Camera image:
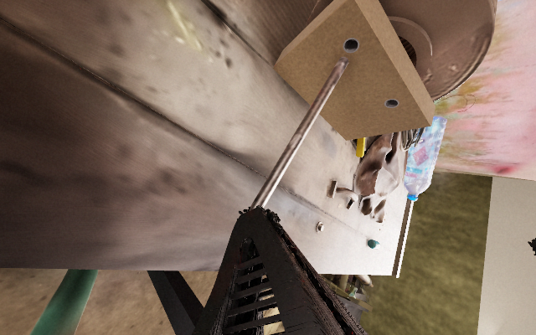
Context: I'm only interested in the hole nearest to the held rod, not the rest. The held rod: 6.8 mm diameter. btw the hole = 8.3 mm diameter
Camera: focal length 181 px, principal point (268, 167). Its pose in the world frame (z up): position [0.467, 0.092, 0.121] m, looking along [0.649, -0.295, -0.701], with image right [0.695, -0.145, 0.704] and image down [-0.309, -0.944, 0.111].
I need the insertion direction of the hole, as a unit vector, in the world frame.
[0.73, 0.69, 0.00]
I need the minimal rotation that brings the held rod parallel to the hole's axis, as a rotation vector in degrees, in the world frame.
[-5, 5, 2]
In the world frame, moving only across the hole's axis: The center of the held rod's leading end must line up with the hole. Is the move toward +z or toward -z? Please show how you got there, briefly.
Move to the right ≈ 0.6 mm, along [0.41, -0.44, 0.80]
Move away from the viewer ≈ -3.5 mm, along [0.55, -0.58, -0.60]
z: 0.6 × 0.8 + -3.5 × -0.6 = 2.6 mm
Answer: +z
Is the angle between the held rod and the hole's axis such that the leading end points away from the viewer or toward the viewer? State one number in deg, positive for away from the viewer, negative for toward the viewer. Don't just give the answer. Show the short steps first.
If it were straight, the held rod would be seen about 39° from end-on
It's seen about 43° from end-on
Its tail end leans 43 - 39 = 4° away from the viewer, so its leading end points toward the viewer
Answer: -4
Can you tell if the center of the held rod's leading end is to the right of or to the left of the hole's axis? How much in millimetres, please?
left, 0.6 mm
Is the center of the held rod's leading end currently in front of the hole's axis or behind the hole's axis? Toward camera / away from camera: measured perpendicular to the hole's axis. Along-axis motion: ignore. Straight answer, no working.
behind
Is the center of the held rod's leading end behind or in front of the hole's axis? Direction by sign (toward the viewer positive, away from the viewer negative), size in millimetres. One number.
-3.5
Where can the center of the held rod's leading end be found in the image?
(343, 61)
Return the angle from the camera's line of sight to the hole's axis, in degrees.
36°
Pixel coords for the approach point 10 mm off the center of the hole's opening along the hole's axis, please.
(346, 56)
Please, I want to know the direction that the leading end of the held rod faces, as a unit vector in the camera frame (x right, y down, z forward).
[0.51, -0.84, 0.20]
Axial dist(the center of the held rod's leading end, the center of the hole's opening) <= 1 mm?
no
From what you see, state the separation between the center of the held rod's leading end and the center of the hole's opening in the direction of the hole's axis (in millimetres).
10.3 mm
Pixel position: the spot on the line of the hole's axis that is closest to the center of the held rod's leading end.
(346, 56)
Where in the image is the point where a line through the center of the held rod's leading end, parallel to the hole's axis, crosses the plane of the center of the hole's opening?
(348, 50)
